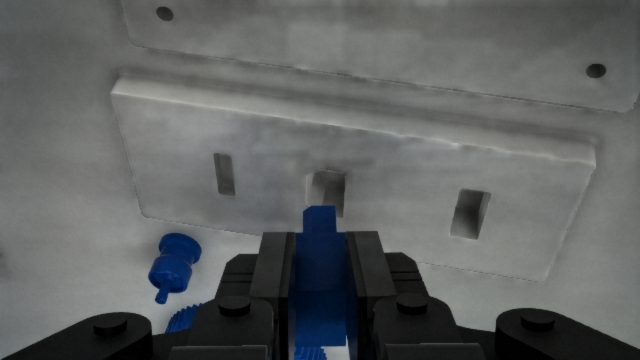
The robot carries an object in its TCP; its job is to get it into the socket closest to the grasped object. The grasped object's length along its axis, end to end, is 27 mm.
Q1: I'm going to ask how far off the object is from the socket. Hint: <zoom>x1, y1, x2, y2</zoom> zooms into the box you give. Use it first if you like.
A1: <zoom>160, 80, 440, 360</zoom>
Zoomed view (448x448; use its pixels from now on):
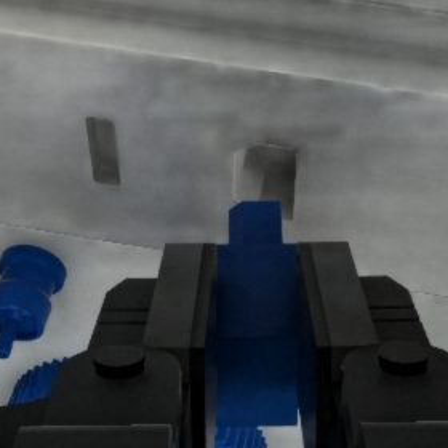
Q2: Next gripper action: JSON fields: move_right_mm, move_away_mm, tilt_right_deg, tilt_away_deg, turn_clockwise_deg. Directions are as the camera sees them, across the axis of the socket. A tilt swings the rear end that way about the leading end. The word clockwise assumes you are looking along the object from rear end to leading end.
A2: {"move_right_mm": -0.4, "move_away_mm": 3.7, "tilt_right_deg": -11, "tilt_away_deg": 7, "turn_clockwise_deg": 0}
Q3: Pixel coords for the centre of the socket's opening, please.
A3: (264, 181)
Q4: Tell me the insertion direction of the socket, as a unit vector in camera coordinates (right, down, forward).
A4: [0.19, -0.74, 0.64]
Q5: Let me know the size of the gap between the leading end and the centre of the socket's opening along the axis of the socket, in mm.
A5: 14.4
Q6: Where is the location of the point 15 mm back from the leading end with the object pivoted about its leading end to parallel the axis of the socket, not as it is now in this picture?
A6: (234, 319)
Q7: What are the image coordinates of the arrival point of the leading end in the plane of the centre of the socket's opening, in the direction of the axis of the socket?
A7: (270, 168)
